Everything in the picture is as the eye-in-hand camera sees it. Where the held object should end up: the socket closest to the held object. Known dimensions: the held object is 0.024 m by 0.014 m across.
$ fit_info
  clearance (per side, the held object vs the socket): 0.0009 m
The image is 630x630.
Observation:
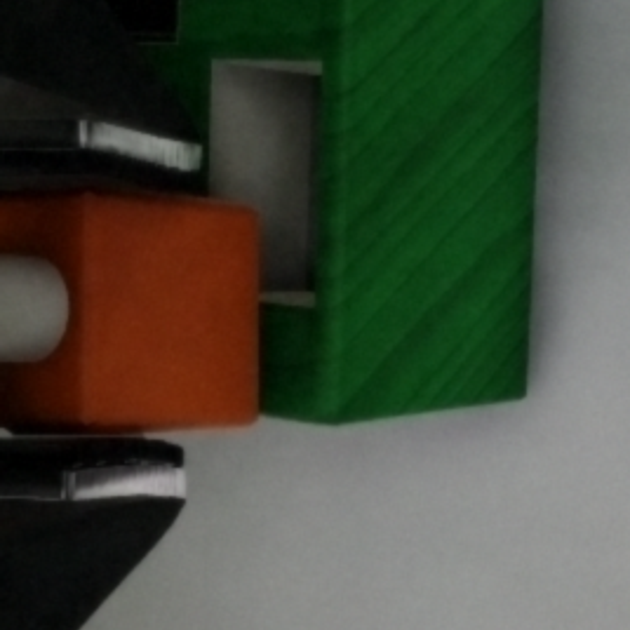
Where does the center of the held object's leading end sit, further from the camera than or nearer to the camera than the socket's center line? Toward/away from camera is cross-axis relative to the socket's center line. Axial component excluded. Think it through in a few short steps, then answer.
Leading end at [223, 318], socket at [256, 181]
Gap along the axis ≈ 1.5 mm
Pushed straight in, it lands at [233, 317]
Its miss has a component of 26.0 px further from the camera
Scale that way ≈ 6.78 px/mm
Offset = 26.0 / 6.78 = 3.8 mm
=> Further
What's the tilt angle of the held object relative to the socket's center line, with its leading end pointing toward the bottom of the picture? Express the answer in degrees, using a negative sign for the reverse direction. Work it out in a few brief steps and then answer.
Leading end at [223, 318]
20 mm back along its center line: [69, 311]
If it were straight, that would be at [66, 326]
The difference has a component of 15.7 px toward the top of the picture
At about 10.3 px/mm, that's 15.7 / 10.3 = 1.5 mm
Its rear end leans asin(1.5 / 20) = 4° that way, so its leading end points toward the bottom of the picture
=> 4
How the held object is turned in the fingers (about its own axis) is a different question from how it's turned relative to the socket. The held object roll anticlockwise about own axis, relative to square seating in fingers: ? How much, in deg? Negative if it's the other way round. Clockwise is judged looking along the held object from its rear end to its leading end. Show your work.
Across its leading end, its midline runs from [222, 424] to [223, 212]
Square in the fingers, that would run from [218, 424] to [228, 212]
So it's rolled about 3° anticlockwise
=> 3
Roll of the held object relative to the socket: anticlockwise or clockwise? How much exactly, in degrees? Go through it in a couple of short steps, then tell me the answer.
Across its leading end, its midline runs from [222, 424] to [223, 212]
Matched to the socket, that would run from [214, 424] to [232, 212]
So it's rolled about 7° anticlockwise
=> Anticlockwise, 7 degrees
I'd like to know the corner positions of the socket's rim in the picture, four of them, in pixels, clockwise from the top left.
[204, 56], [319, 57], [311, 310], [198, 298]
